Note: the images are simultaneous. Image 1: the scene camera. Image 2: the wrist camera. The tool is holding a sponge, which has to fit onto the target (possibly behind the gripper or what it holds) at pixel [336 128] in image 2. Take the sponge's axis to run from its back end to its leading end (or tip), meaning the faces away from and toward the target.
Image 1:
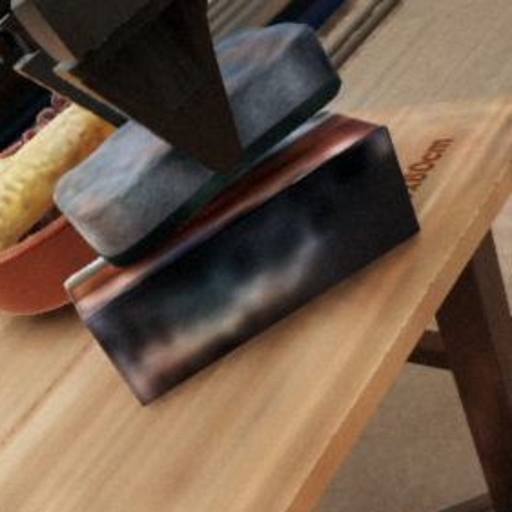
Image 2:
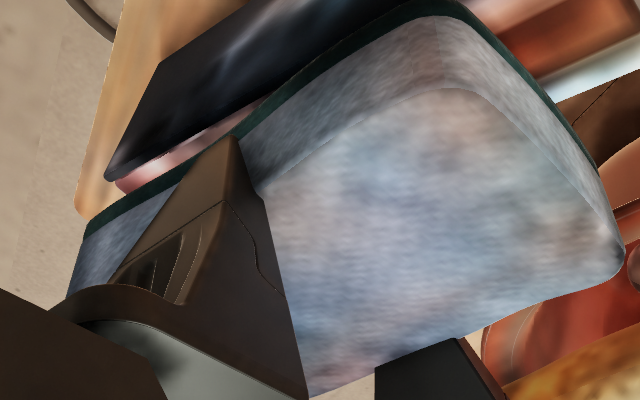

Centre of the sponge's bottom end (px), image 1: x=200, y=168
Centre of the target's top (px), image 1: x=211, y=210
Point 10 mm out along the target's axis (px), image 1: x=201, y=191
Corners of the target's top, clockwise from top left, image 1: x=61, y=282, x=326, y=107, x=389, y=125, x=84, y=323
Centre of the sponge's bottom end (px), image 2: x=327, y=201
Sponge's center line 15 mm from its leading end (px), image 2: x=327, y=252
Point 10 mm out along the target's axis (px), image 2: x=330, y=157
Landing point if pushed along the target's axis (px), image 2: x=337, y=155
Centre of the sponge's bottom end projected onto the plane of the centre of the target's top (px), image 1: x=214, y=197
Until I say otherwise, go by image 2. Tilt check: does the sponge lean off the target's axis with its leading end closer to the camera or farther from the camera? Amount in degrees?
1° farther
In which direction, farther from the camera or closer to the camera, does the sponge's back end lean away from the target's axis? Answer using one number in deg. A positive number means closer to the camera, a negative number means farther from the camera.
1
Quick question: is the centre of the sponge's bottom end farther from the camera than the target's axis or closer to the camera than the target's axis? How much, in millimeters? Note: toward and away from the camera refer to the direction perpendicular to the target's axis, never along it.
8.8 mm farther
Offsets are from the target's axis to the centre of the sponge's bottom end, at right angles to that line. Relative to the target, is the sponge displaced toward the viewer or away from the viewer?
Away from the viewer
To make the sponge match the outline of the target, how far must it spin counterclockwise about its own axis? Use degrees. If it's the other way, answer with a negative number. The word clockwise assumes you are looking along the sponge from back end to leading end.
-2
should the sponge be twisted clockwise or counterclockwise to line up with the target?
clockwise
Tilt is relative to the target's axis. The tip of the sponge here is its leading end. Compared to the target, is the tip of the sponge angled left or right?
Left.
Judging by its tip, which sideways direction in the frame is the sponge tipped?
Left
